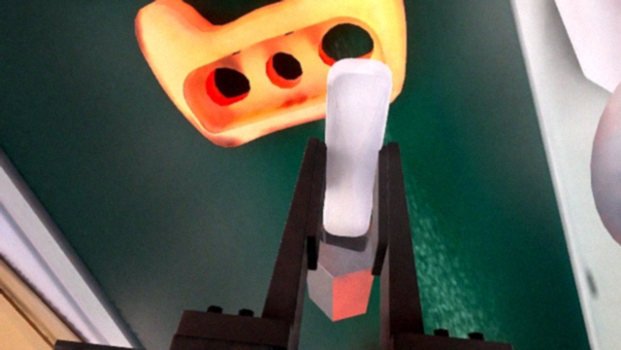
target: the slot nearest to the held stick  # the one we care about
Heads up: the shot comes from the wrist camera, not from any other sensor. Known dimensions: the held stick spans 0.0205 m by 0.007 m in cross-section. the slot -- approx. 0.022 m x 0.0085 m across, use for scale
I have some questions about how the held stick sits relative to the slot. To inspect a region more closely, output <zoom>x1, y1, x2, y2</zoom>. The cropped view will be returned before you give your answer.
<zoom>280, 130, 440, 290</zoom>
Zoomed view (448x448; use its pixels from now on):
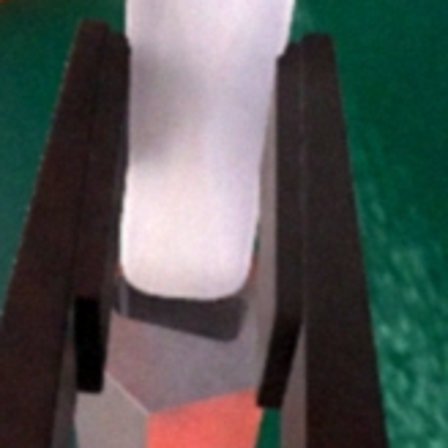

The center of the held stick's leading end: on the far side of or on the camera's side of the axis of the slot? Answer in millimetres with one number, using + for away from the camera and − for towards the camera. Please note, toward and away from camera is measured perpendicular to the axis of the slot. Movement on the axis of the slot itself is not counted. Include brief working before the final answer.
Leading end at [182, 286], slot at [178, 306]
Gap along the axis ≈ 2.4 mm
Pushed straight in, it lands at [182, 292]
Its miss has a component of 14.2 px away from the camera
Scale that way ≈ 5.45 px/mm
Offset = 14.2 / 5.45 = 2.6 mm
So: +2.6

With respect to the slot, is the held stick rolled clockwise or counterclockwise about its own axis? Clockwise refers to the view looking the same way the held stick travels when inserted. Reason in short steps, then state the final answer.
Across its leading end, its midline runs from [137, 282] to [227, 289]
Matched to the slot, that would run from [139, 275] to [226, 296]
So it's rolled about 11° counterclockwise
So: Counterclockwise

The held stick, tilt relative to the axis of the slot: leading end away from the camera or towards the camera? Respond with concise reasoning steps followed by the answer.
If it were straight, the held stick would be seen about 28° from end-on
It's seen about 35° from end-on
Its rear end leans 35 - 28 = 7° away from the camera, so its leading end points towards the camera
So: Towards

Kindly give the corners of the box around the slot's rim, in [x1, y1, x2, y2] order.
[112, 272, 246, 341]

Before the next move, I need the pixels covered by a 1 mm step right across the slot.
6.1

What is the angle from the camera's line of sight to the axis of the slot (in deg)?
27

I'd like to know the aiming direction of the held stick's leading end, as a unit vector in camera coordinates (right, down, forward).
[0.01, 0.69, 0.73]

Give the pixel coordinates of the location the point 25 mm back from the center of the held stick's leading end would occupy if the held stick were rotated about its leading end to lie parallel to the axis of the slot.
[187, 204]

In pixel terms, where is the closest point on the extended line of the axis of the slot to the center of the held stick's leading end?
[178, 300]
